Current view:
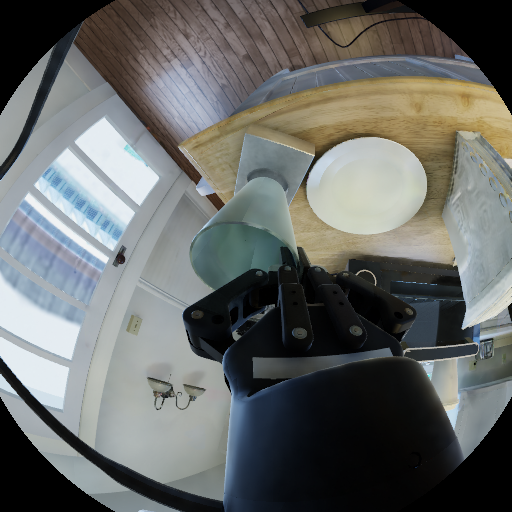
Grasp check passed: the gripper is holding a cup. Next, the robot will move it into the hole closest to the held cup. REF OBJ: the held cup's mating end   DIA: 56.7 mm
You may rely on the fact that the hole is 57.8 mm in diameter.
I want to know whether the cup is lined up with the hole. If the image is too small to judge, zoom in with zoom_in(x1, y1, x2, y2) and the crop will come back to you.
zoom_in(190, 130, 390, 330)
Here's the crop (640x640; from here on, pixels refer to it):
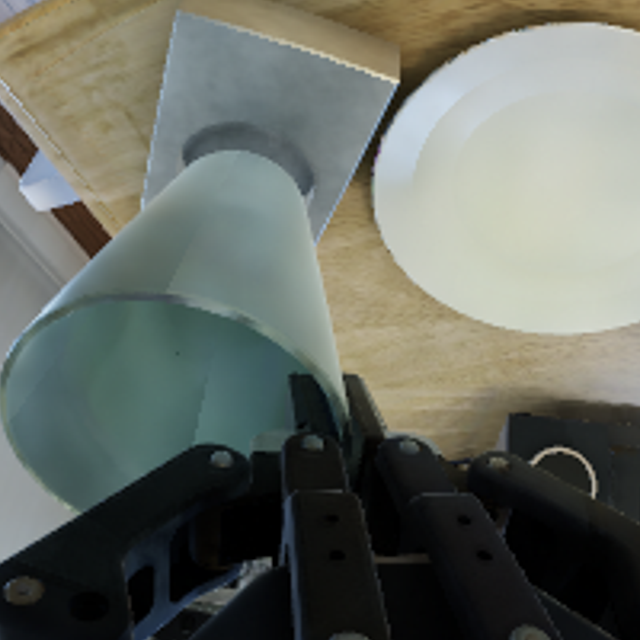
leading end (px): x=236, y=214
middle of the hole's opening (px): x=244, y=178
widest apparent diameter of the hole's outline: 140 px
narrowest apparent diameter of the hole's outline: 102 px
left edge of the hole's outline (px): x=176, y=160
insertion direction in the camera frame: [0.22, -0.85, 0.47]
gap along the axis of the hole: 20.0 mm
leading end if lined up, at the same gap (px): x=234, y=211
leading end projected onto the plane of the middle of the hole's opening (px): x=246, y=181
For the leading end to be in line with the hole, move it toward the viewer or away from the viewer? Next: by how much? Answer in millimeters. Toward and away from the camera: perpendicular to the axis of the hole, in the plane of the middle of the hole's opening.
1.2 mm toward
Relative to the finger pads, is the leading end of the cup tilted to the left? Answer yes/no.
no
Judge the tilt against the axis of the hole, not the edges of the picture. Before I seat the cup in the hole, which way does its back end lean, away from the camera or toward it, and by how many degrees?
Toward the camera, by 18.6 degrees.
